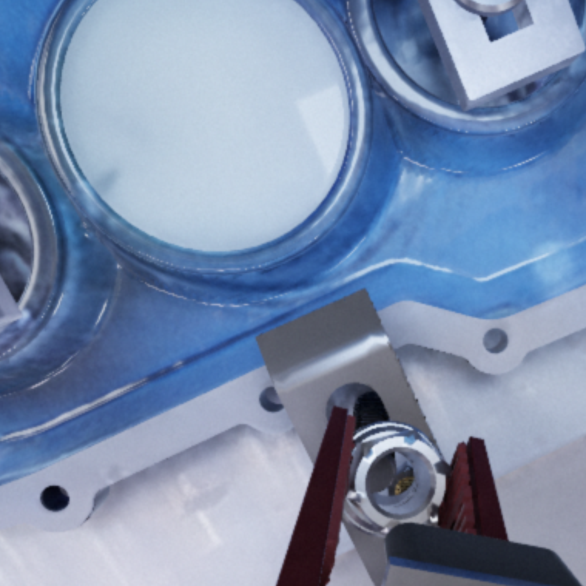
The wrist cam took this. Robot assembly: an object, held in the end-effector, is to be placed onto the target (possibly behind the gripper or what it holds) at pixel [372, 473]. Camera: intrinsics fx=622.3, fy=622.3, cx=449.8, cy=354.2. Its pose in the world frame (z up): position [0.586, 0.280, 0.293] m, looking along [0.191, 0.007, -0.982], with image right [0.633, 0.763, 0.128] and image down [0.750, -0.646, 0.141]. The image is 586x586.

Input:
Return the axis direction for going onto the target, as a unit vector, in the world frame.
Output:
[0.00, 0.00, -1.00]

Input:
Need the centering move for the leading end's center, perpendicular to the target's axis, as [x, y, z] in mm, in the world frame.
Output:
[-1.1, -4.6, 0.0]

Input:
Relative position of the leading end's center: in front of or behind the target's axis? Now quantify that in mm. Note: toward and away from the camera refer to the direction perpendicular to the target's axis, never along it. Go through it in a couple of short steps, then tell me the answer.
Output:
Leading end at (387, 477), target at (372, 473)
Gap along the axis ≈ 10.9 mm
Pushed straight on, it lands at (386, 465)
Its miss has a component of 6.3 px toward the viewer
Scale that way ≈ 3.22 px/mm
Offset = 6.3 / 3.22 = 2.0 mm
=> In front, 2.0 mm

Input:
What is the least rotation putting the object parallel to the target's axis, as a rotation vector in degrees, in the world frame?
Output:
[15, 8, 0]

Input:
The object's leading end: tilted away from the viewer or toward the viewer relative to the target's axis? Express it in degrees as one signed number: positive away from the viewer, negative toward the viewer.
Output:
16

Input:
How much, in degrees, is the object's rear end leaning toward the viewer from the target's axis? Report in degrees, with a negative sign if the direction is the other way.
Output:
16

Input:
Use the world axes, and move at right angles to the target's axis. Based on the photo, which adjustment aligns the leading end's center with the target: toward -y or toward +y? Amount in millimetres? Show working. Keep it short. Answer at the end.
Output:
Move to the right ≈ -4.4 mm, along [0.61, 0.79, 0.00]
Move away from the viewer ≈ 2.0 mm, along [0.79, -0.61, 0.00]
y: -4.4 × 0.79 + 2.0 × -0.61 = -4.7 mm
=> -y, 4.7 mm

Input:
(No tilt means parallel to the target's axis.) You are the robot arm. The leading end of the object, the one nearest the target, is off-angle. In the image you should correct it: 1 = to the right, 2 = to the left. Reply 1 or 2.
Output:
1

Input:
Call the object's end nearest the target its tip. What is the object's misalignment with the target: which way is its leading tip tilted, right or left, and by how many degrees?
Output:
Left, 7 degrees

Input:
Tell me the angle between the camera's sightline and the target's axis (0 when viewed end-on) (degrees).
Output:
19°

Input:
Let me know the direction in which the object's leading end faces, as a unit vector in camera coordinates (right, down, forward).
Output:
[-0.23, 0.14, 0.96]

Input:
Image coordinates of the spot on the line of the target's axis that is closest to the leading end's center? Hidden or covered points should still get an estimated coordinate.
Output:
(372, 485)

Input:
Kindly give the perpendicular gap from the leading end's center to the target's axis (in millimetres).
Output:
4.8 mm
